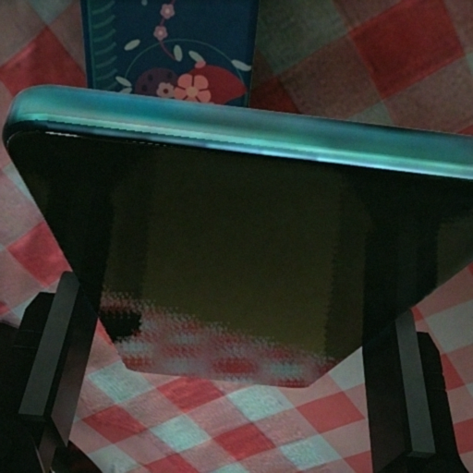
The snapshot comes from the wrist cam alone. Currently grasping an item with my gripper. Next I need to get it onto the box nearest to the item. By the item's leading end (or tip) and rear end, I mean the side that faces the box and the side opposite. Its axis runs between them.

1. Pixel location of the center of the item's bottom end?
(235, 299)

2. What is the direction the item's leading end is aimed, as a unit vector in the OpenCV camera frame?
[0.08, -0.90, 0.43]

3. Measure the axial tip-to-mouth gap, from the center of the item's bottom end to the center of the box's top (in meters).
0.0518 m

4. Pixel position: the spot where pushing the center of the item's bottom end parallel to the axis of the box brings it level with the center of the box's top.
(242, 198)

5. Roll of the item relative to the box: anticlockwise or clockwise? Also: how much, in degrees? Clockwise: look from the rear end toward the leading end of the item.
clockwise, 2.0°

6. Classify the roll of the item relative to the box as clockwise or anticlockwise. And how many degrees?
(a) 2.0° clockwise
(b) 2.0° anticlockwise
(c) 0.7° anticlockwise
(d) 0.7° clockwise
a

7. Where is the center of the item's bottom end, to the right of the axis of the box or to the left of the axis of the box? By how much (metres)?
right, 0.0283 m

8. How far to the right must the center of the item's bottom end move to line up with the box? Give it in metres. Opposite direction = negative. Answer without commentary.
-0.0283

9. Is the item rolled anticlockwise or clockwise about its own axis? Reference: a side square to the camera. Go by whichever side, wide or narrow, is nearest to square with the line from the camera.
clockwise

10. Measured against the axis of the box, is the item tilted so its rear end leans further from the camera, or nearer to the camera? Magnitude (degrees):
further, 28.8°

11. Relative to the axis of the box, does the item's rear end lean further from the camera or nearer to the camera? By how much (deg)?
further, 28.8°

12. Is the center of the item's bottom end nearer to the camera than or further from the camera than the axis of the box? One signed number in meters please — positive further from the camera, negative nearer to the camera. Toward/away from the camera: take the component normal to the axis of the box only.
0.0131

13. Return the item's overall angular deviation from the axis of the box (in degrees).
29.0°
